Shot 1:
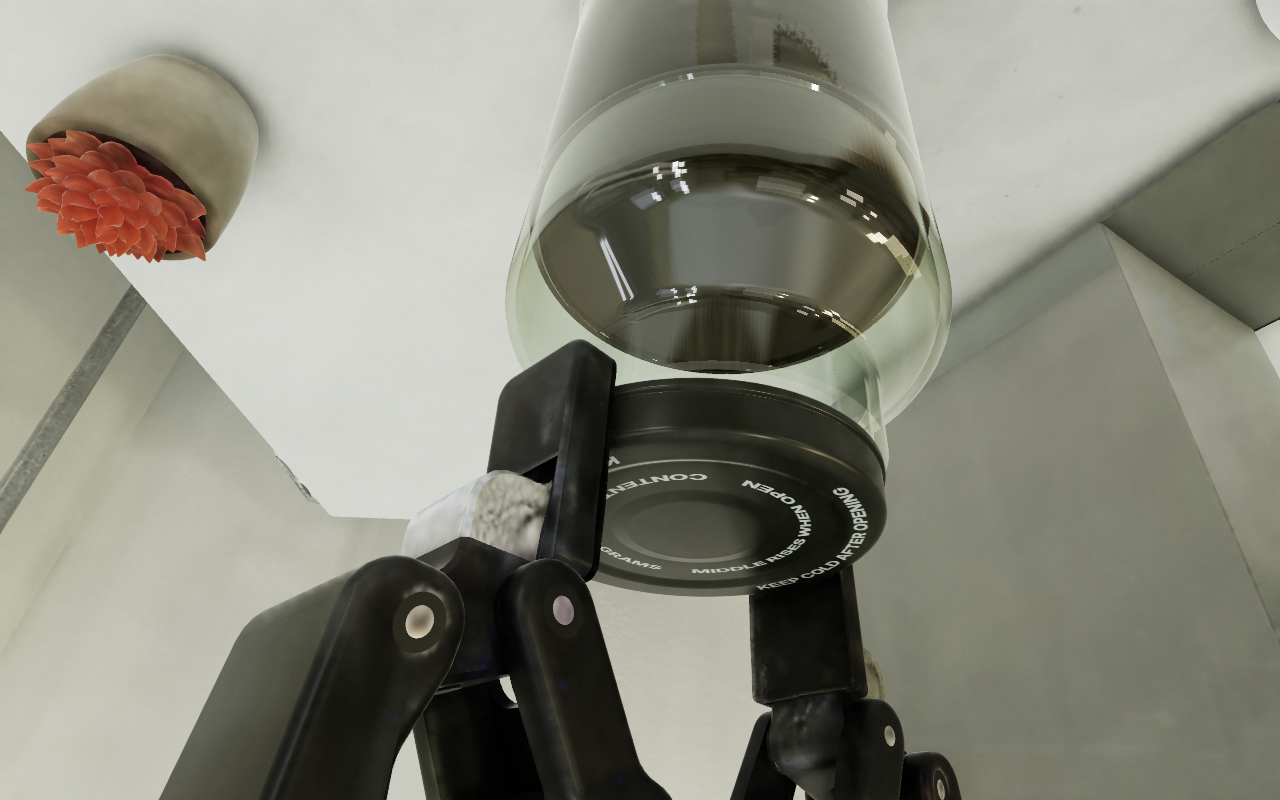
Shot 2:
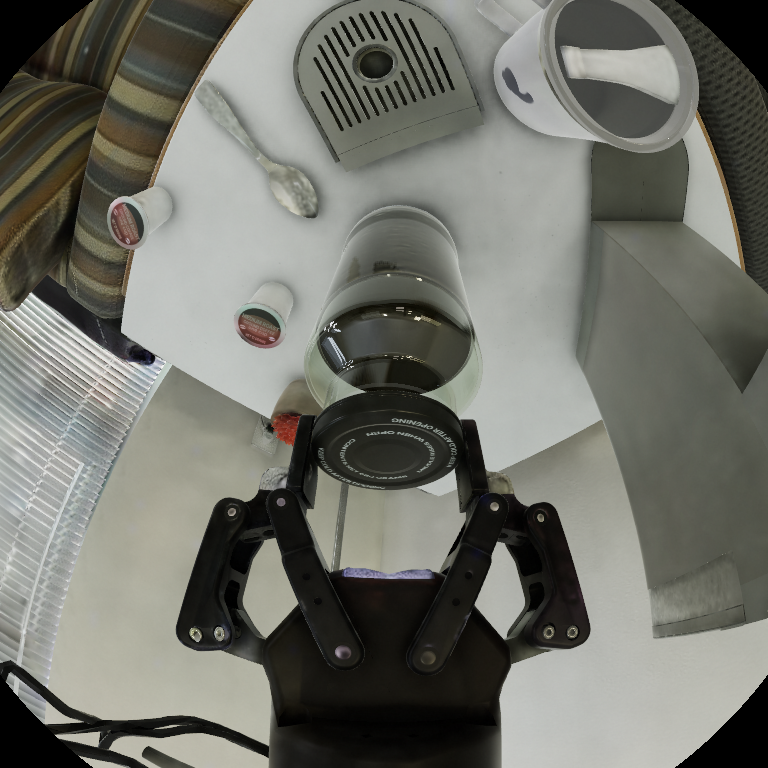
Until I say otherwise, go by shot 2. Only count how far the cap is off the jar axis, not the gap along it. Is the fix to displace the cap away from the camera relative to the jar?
No
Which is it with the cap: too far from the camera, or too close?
Too far from the camera, 4.9 mm.
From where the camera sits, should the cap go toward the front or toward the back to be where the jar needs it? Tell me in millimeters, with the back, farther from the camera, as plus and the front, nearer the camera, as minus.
-4.9 mm
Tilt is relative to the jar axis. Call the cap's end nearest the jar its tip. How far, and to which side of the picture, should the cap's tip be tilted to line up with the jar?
3° to the right
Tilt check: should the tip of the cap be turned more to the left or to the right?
right
